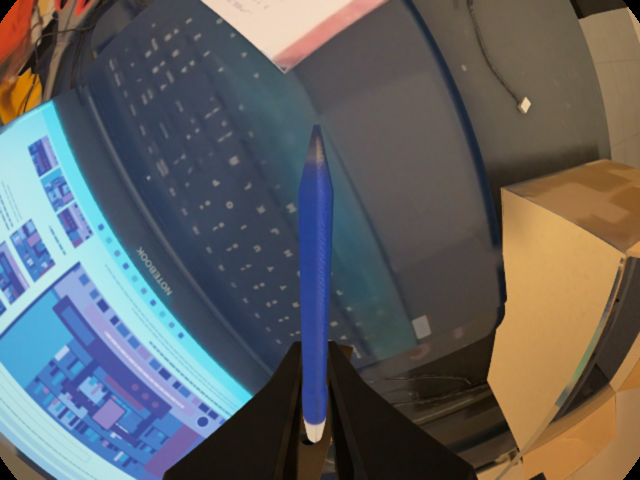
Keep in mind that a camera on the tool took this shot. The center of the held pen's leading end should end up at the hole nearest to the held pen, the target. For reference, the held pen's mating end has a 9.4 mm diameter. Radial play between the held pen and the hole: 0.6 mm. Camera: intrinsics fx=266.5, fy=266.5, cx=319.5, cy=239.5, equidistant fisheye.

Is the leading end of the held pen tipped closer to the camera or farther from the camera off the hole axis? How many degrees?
farther, 1°

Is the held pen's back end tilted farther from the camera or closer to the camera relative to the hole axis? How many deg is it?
closer, 1°

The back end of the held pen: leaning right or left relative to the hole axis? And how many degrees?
left, 4°

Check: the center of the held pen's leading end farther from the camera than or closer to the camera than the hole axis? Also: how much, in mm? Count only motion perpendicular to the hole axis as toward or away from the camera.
closer, 1.4 mm

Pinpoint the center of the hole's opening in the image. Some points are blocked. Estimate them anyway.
[308, 438]

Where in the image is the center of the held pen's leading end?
[314, 440]

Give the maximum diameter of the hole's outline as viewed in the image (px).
17 px

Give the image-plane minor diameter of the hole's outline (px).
14 px

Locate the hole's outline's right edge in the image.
[317, 439]

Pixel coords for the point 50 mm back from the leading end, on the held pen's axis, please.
[314, 401]

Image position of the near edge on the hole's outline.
[307, 445]

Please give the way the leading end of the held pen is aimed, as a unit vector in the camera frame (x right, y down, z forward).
[-0.01, 0.92, 0.40]

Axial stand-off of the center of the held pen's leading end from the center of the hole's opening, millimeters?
0.3 mm

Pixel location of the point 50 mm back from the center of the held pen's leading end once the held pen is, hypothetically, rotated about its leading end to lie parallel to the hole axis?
[321, 401]

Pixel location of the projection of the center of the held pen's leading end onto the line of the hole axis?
[308, 437]

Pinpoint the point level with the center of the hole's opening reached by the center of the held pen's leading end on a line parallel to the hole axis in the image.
[314, 440]

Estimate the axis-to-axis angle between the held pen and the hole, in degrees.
4°
